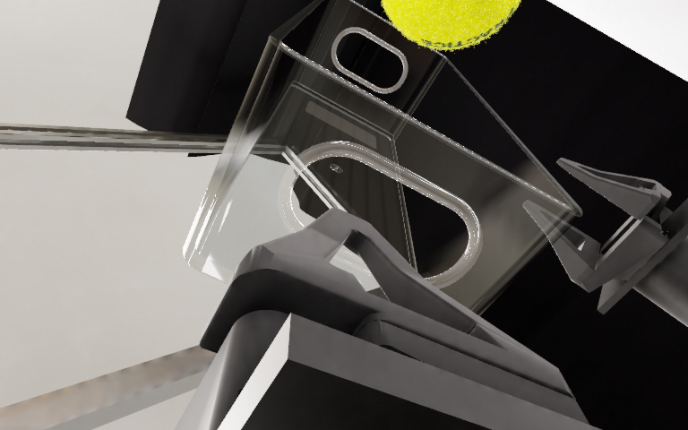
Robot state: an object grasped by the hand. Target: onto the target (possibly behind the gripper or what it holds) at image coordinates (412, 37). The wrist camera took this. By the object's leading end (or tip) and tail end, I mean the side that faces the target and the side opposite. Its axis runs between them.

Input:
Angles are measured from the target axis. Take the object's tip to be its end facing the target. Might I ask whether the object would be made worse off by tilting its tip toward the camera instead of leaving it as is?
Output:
No
